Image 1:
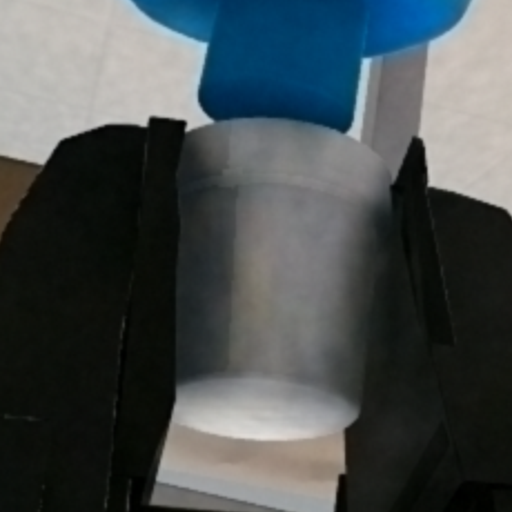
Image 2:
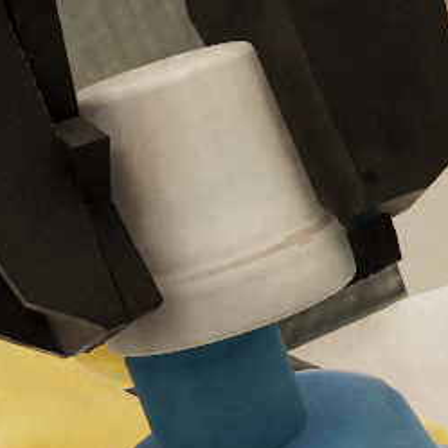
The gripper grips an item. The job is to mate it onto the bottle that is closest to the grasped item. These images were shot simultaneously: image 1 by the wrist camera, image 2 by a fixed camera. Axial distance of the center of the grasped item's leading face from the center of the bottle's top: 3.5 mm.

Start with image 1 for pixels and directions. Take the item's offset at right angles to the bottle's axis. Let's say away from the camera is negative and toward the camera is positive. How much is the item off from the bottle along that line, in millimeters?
-8.5 mm
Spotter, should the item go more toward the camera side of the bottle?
Yes
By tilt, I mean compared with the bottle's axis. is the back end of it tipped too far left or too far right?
right
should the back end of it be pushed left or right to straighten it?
left
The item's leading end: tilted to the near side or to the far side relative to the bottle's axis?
far side
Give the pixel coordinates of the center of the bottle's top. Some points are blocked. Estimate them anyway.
(274, 114)
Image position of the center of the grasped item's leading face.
(271, 180)
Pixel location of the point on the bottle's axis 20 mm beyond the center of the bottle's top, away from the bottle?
(239, 316)
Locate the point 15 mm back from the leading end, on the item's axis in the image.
(262, 317)
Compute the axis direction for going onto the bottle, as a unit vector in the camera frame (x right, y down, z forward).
[0.15, -0.89, 0.43]
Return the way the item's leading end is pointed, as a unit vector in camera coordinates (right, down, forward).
[0.05, -0.83, 0.56]
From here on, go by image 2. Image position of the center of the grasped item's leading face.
(232, 311)
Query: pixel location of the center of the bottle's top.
(196, 330)
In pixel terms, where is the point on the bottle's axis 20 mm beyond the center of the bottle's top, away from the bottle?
(130, 146)
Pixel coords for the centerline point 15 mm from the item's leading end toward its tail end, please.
(184, 162)
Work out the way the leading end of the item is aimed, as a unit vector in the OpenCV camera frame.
[0.31, 0.93, 0.21]
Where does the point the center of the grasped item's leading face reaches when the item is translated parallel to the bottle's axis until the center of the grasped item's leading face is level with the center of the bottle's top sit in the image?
(244, 343)
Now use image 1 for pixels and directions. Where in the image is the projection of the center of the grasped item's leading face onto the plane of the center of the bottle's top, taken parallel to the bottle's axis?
(276, 148)
